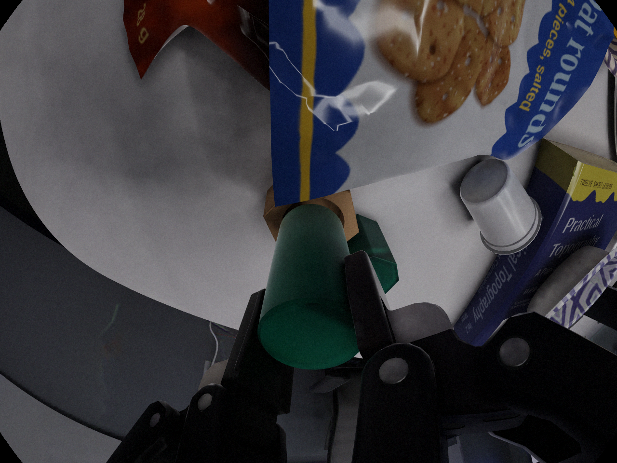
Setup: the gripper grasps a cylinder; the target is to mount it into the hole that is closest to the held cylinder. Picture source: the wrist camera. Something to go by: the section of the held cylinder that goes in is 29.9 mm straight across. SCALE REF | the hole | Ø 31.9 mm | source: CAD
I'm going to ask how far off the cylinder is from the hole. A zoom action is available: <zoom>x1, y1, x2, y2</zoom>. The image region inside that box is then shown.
<zoom>200, 160, 460, 420</zoom>
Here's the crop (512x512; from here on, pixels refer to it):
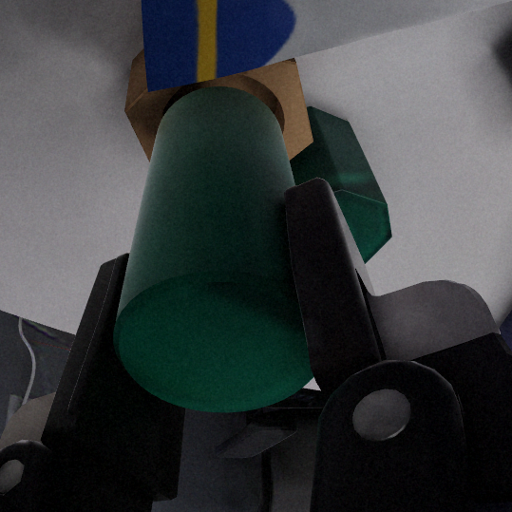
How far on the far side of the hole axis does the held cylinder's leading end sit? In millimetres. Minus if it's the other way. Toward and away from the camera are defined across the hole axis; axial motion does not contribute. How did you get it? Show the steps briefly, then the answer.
Leading end at [219, 145], hole at [222, 127]
Gap along the axis ≈ 11.3 mm
Pushed straight in, it lands at [216, 117]
Its miss has a component of 11.0 px towards the camera
Scale that way ≈ 3.21 px/mm
Offset = 11.0 / 3.21 = 3.4 mm
Answer: -3.4
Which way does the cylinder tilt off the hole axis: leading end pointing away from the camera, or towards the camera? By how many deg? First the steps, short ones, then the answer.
If it were straight, the cylinder would be seen about 39° from end-on
It's seen about 26° from end-on
Its rear end leans 39 - 26 = 13° towards the camera, so its leading end points away from the camera
Answer: away, 13°
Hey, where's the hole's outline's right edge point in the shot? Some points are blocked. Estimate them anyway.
[285, 120]
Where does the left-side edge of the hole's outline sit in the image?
[160, 135]
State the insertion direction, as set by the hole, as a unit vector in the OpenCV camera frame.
[-0.06, -0.61, 0.79]
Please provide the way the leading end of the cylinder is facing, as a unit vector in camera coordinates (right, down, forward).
[0.03, -0.44, 0.90]
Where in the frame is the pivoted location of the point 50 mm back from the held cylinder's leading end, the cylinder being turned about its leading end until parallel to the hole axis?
[240, 337]
